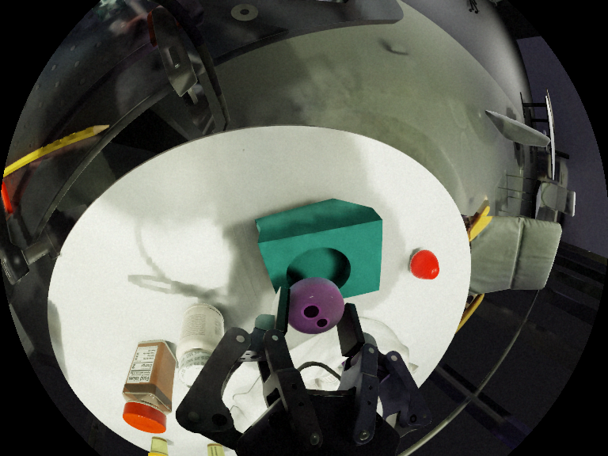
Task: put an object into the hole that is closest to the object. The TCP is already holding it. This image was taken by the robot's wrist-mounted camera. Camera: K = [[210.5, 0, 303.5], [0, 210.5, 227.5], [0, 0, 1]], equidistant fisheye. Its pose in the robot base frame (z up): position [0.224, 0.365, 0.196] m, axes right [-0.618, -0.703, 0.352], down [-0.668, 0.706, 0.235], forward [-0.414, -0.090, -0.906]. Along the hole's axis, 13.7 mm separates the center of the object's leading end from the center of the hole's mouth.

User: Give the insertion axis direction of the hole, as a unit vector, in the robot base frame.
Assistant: [0.00, -0.37, -0.93]
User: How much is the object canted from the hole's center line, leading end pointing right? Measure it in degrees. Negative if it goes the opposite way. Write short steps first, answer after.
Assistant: Leading end at (312, 301)
20 mm back along its center line: (316, 317)
If it were straight, that would be at (314, 322)
The difference has a component of 2.1 px right
At about 1.43 px/mm, that's 2.1 / 1.43 = 1.5 mm
Its back end leans asin(1.5 / 20) = 4° that way, so its leading end points left
Answer: -4
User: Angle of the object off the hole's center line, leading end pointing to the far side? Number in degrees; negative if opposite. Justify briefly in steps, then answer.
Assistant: If it were straight, the object would be seen about 49° from end-on
It's seen about 35° from end-on
Its back end leans 49 - 35 = 14° to the near side, so its leading end points to the far side
Answer: +14
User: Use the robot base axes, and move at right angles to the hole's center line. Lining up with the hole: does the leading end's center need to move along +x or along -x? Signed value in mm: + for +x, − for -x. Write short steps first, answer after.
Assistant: Move right ≈ 8.5 mm, along [-0.50, -0.81, 0.32]
Move to the far side ≈ -15.1 mm, along [-0.87, 0.46, -0.18]
x: 8.5 × -0.5 + -15.1 × -0.87 = 8.9 mm
Answer: +8.9
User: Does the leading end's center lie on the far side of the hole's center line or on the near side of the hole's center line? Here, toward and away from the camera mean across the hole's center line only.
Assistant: Far side
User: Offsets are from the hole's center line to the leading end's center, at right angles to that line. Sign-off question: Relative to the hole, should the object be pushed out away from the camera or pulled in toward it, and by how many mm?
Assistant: In toward the camera, 15.1 mm
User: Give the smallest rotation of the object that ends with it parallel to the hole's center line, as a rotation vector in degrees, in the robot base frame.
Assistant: [-10, -9, 4]
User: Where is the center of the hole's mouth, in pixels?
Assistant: (318, 274)
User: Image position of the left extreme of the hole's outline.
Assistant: (286, 279)
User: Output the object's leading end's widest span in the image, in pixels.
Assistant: 58
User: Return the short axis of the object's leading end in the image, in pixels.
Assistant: 46
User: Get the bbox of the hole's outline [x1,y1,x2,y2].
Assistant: [286, 247, 350, 296]
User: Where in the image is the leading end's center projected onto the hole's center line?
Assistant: (321, 286)
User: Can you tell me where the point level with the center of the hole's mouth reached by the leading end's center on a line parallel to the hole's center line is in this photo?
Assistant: (310, 289)
